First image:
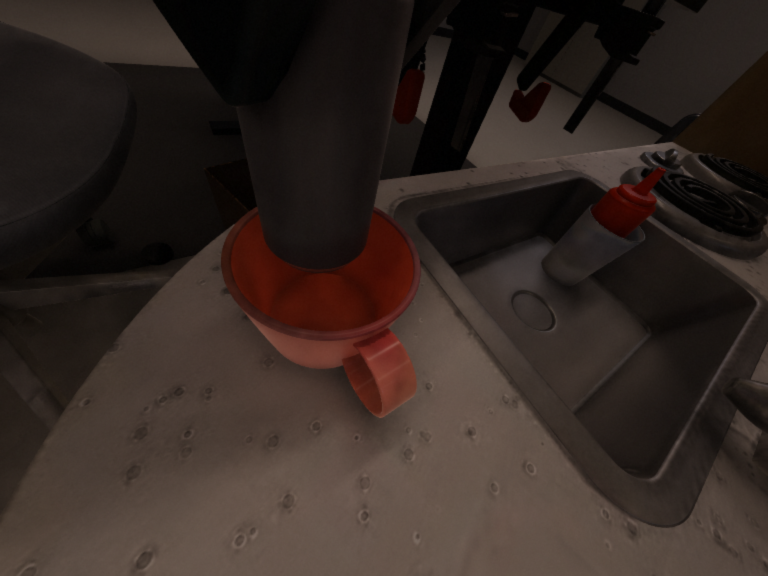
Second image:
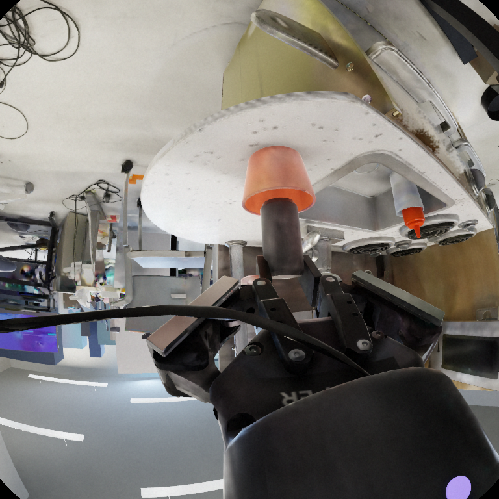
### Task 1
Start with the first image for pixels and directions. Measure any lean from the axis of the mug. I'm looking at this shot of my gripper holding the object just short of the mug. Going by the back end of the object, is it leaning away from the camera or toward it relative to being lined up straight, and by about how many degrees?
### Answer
Away from the camera, 1.6°
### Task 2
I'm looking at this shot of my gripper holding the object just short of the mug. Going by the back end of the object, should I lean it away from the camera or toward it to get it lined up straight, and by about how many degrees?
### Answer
Toward the camera, 1.6°
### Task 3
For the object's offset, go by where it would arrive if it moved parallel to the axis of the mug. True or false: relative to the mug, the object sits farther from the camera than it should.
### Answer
True
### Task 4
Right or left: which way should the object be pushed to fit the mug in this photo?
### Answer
It should be pushed to the right.
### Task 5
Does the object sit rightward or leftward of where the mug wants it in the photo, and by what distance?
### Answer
Leftward, 4 mm
